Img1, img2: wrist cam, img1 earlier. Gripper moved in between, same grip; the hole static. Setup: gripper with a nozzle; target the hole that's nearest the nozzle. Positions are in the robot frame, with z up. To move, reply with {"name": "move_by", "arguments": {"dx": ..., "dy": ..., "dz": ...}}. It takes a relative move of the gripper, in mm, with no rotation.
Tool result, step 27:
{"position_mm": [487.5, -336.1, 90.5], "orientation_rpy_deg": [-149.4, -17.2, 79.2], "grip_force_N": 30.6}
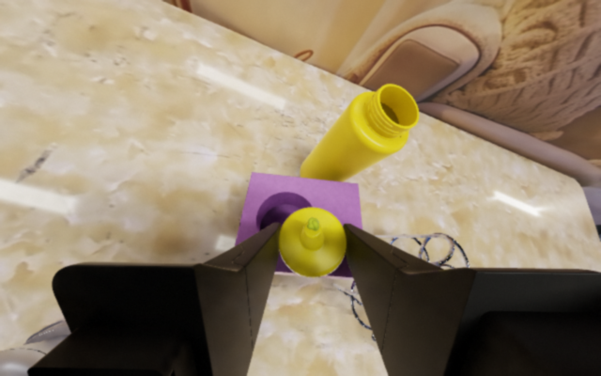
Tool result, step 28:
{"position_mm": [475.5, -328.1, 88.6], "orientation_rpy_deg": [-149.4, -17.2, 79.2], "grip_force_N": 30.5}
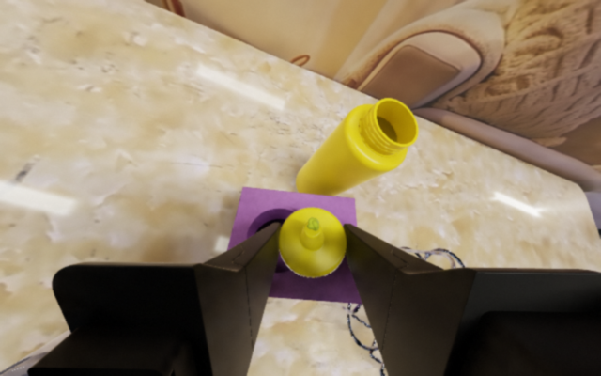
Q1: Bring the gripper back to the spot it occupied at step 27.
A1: {"name": "move_by", "arguments": {"dx": 12.0, "dy": -8.0, "dz": 1.9}}
